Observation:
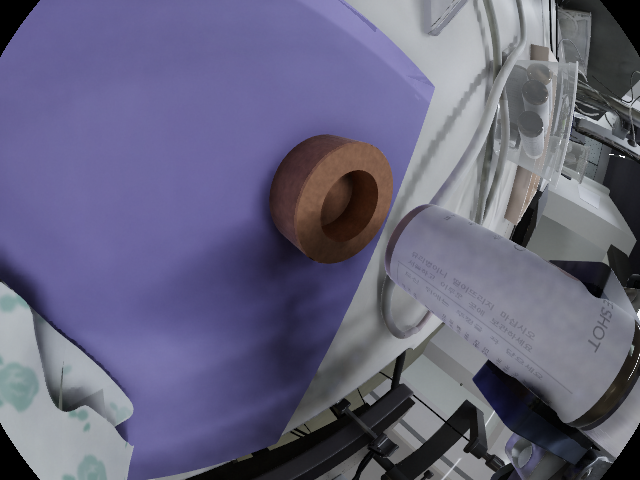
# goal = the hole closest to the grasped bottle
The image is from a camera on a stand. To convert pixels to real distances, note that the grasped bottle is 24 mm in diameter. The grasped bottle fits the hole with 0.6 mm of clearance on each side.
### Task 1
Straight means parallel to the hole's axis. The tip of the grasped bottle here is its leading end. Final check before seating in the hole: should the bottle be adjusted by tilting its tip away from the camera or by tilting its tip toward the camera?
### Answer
It should be adjusted by tilting its tip 8.9° toward the camera.

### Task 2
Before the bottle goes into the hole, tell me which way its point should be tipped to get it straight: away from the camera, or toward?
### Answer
Toward

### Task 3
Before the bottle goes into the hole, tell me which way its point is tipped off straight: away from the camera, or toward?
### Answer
Away

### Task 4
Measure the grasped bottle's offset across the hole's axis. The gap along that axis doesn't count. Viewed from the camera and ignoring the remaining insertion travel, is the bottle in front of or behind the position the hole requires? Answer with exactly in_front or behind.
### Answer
behind
